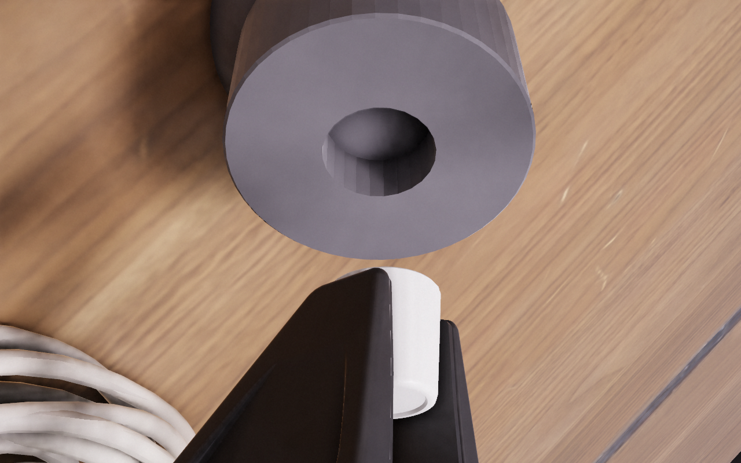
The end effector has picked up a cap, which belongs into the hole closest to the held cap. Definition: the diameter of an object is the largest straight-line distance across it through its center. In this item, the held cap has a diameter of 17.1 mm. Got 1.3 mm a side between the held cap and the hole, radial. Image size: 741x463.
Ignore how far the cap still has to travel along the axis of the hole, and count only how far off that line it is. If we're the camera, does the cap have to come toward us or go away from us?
toward us
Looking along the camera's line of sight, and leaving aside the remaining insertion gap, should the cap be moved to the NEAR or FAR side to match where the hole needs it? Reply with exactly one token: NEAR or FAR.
NEAR
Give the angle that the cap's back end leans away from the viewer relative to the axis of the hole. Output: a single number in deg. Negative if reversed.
13
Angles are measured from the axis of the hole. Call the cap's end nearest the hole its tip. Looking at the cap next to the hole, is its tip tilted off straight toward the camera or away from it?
Its tip is tilted off toward the camera.
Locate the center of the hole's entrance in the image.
(379, 154)
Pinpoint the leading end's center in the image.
(382, 293)
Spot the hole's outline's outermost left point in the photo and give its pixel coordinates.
(322, 155)
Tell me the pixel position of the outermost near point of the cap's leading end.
(382, 264)
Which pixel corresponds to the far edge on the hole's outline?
(380, 196)
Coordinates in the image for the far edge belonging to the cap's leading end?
(383, 319)
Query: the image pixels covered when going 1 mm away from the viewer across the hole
4.5
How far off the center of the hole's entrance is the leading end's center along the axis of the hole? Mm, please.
31.0 mm
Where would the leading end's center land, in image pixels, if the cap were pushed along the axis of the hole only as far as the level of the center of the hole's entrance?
(379, 161)
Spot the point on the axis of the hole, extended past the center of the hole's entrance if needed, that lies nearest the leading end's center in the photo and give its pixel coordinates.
(382, 286)
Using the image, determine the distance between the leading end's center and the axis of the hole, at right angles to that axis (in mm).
1.6
